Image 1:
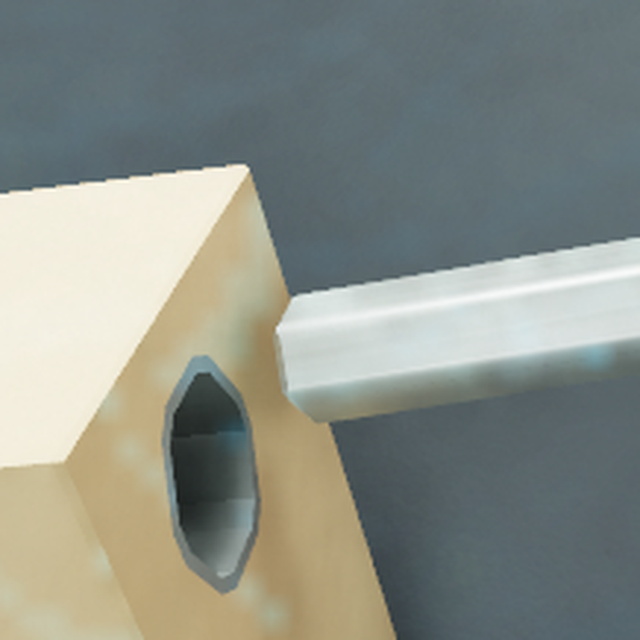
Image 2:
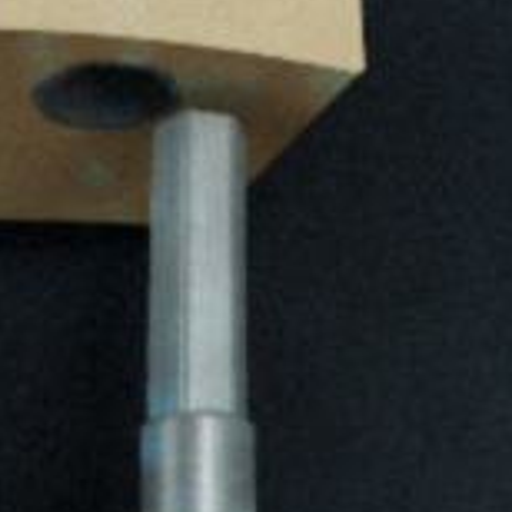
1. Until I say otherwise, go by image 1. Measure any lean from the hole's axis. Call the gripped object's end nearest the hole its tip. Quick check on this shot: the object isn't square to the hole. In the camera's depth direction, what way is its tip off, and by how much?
Away from the camera, 4°
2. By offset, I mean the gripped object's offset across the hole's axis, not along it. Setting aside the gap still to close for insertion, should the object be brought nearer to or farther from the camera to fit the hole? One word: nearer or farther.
nearer
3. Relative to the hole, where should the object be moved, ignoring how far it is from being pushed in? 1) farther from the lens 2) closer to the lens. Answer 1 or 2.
2
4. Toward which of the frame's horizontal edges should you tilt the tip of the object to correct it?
Toward the top edge
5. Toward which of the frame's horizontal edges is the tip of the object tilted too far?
Toward the bottom edge
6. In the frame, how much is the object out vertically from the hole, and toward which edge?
8 mm, toward the top edge
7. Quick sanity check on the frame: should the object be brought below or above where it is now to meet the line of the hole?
Below
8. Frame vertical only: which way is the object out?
Toward the top
